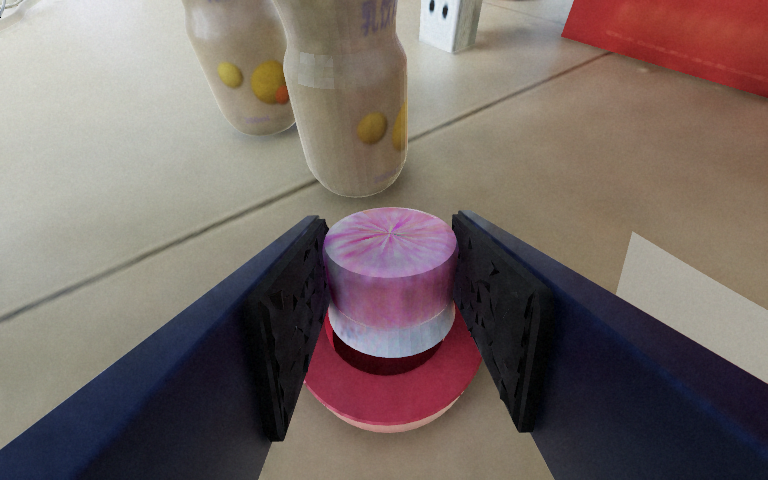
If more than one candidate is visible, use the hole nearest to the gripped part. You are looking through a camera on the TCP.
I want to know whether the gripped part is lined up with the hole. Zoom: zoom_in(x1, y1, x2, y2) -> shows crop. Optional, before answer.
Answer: zoom_in(290, 180, 530, 420)
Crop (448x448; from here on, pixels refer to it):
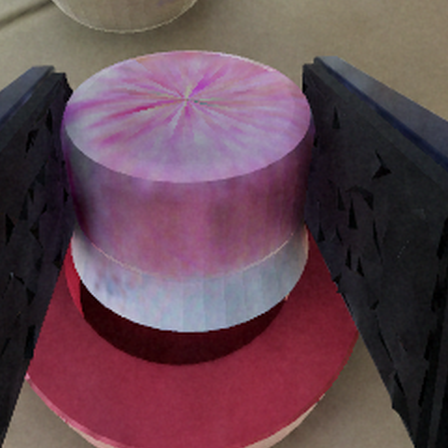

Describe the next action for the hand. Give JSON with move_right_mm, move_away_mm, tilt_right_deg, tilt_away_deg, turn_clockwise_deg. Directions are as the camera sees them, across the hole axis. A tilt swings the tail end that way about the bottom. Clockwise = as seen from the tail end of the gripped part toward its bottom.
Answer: {"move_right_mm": -1.8, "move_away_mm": 2.0, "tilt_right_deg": -2, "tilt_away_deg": -19, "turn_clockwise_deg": 0}
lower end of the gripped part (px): [189, 229]
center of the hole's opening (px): [179, 241]
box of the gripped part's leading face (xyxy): [71, 158, 307, 331]
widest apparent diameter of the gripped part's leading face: 236 px
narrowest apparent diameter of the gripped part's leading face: 172 px
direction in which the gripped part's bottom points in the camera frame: [0.02, 0.84, 0.54]
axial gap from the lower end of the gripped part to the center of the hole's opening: 8.6 mm
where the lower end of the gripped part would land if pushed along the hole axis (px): [190, 251]
